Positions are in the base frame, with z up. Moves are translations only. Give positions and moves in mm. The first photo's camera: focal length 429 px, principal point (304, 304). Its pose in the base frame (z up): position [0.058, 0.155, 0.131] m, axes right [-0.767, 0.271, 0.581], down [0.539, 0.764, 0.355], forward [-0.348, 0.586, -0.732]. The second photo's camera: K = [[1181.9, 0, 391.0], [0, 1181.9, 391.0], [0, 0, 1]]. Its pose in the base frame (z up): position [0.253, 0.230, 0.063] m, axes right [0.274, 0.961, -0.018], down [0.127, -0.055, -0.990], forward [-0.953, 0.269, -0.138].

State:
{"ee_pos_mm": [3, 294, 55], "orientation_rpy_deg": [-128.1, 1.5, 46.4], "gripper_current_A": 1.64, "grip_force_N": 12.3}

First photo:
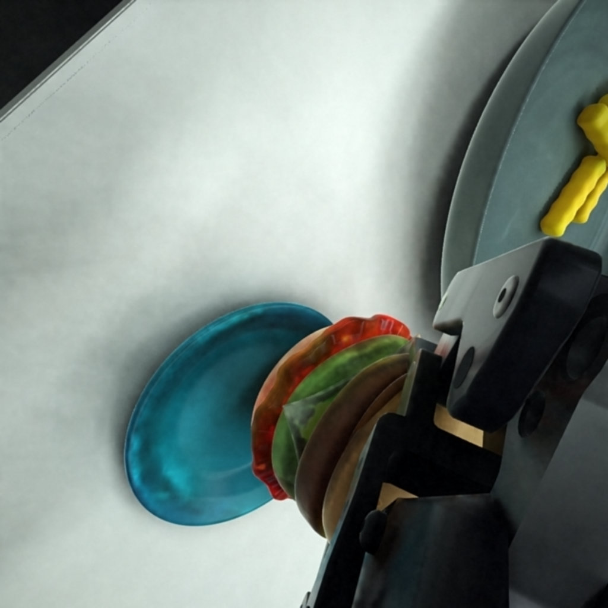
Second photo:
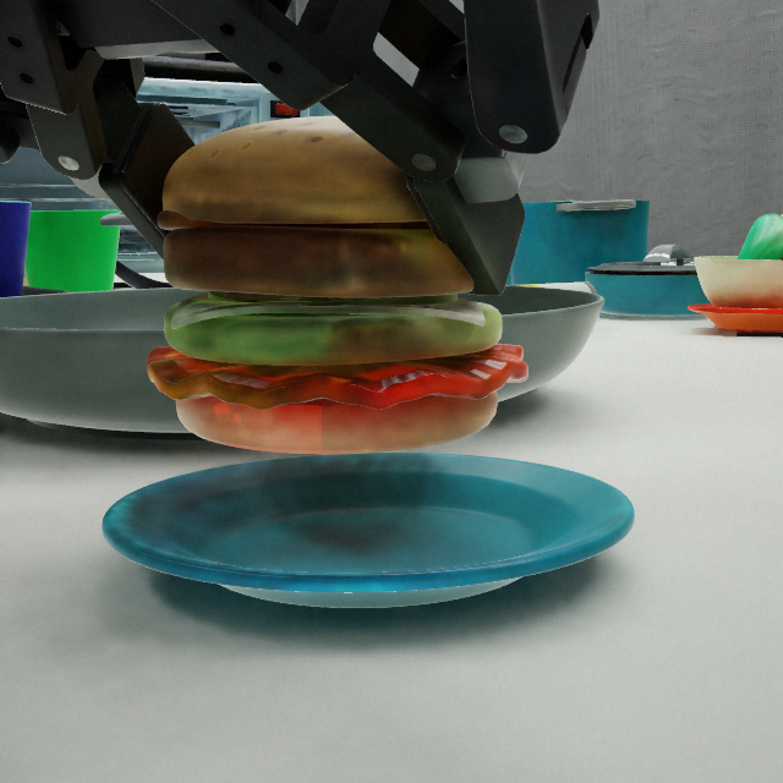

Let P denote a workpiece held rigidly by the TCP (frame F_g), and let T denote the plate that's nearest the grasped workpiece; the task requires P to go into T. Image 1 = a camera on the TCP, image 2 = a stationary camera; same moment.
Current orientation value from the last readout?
[-128.1, 1.5, 46.4]

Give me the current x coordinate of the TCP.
3 mm

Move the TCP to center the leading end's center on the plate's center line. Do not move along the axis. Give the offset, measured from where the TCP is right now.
[25, 1, 0]

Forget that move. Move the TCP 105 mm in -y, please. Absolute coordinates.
[3, 189, 55]
